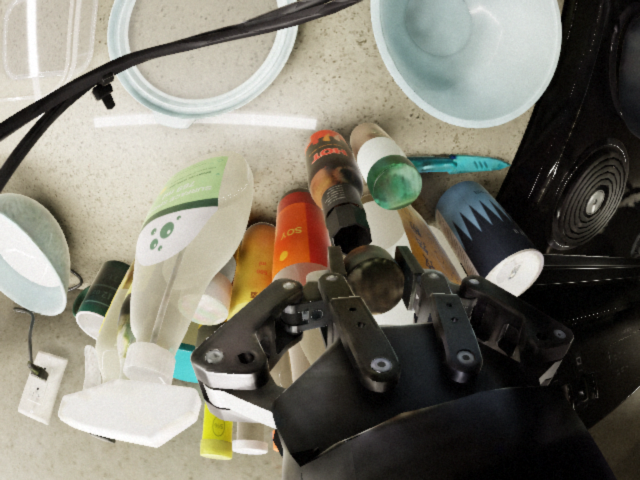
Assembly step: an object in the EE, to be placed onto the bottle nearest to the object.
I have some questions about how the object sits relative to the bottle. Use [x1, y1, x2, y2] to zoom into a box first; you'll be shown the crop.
[280, 190, 440, 350]
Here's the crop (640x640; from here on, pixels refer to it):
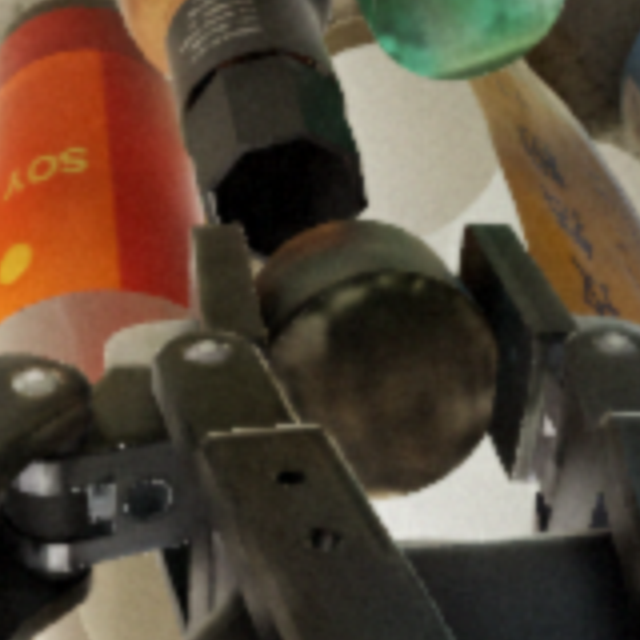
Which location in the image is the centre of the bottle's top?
(285, 199)
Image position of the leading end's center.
(351, 326)
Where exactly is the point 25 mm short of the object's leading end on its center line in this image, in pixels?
(382, 396)
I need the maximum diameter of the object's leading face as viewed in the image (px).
224 px
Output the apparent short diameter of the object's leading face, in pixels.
204 px
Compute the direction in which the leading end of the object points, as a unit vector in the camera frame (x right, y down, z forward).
[-0.01, -0.26, 0.96]
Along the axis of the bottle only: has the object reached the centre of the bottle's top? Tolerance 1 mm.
No
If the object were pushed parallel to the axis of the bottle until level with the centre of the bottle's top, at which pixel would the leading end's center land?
(320, 216)
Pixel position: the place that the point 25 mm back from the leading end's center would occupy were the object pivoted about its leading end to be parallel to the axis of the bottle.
(387, 458)
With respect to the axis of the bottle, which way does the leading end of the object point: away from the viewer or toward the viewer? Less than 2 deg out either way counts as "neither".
Away
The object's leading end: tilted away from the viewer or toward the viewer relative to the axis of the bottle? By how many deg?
Away, 25 deg
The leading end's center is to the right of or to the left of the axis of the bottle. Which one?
Right
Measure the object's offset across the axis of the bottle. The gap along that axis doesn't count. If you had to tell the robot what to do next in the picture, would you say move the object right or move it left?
I'd say move it left.
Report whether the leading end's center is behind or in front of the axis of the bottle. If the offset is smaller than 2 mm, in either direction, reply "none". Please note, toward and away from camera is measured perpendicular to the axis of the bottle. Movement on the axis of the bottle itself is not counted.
Behind
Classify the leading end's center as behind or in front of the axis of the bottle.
Behind
